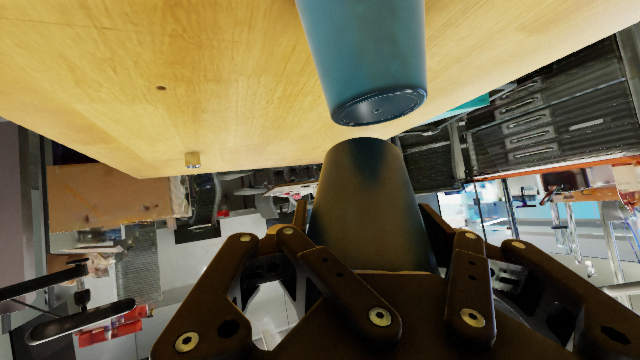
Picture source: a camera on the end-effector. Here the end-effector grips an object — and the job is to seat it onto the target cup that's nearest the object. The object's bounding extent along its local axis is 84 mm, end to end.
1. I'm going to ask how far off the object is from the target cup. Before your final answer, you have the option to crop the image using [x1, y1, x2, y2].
[190, 10, 500, 320]
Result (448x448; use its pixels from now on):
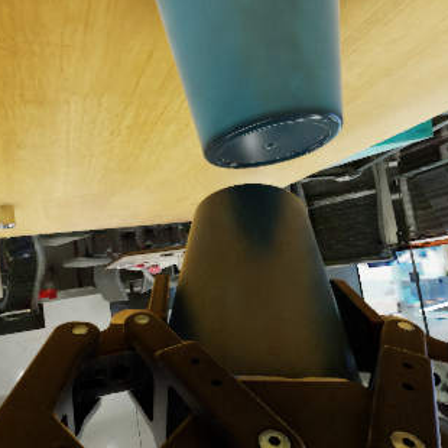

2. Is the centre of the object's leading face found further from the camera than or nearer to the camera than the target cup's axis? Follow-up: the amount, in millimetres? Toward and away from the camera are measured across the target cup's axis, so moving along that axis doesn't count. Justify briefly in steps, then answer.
Leading end at (248, 217), target cup at (271, 148)
Gap along the axis ≈ 21.4 mm
Pushed straight on, it lands at (241, 175)
Its miss has a component of 20.4 px further from the camera
Scale that way ≈ 0.61 px/mm
Offset = 20.4 / 0.61 = 33.4 mm
So: further, 33.4 mm

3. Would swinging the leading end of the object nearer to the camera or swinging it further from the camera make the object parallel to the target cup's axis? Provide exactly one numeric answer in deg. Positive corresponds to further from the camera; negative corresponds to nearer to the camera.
-27

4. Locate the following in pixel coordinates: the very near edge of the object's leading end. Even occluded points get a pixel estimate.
(243, 181)

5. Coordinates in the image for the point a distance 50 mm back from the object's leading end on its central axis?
(251, 312)

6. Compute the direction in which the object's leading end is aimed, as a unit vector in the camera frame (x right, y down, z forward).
[0.06, -0.86, 0.50]

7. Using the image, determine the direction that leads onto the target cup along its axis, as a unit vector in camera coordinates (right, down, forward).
[-0.15, -0.99, 0.09]

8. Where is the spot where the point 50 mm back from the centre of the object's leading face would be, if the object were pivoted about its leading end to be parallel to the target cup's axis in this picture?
(265, 317)
